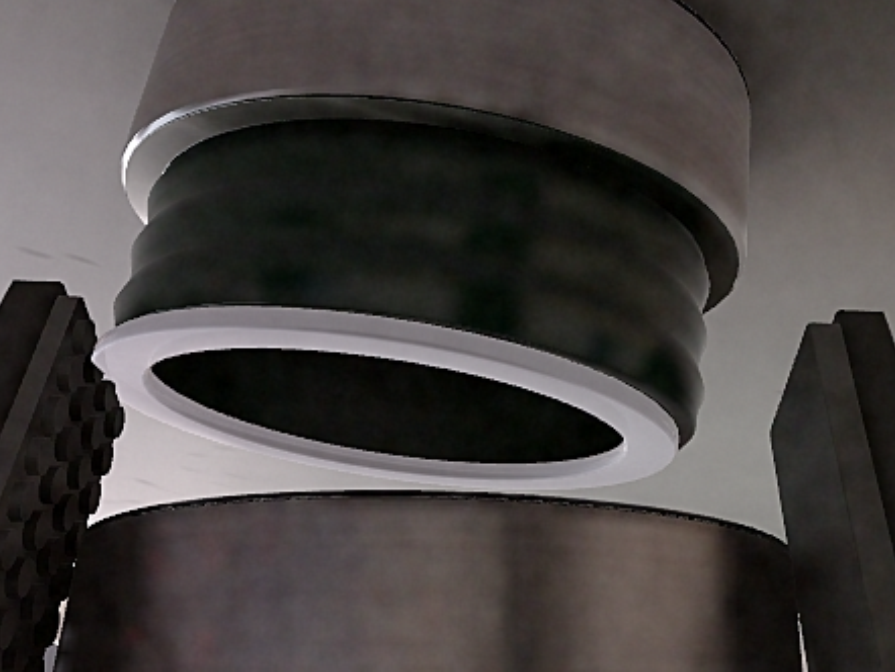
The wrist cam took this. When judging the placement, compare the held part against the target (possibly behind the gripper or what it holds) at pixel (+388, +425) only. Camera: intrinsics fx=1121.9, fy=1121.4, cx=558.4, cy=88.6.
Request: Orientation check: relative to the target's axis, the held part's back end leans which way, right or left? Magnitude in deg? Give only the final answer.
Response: 6° right

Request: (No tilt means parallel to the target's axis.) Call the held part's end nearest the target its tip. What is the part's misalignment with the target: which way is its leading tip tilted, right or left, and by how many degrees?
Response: Left, 6 degrees

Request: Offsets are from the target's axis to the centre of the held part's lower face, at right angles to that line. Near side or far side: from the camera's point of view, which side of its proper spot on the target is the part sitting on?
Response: Far side

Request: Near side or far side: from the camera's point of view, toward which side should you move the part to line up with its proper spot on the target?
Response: Near side
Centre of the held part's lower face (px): (444, 554)
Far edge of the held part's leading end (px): (430, 592)
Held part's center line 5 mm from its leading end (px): (441, 609)
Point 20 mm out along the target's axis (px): (347, 643)
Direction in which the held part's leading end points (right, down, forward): [0.01, -0.86, 0.50]
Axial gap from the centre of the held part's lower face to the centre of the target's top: 10.9 mm
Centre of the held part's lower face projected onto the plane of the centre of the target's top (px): (461, 443)
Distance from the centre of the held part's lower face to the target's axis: 8.4 mm
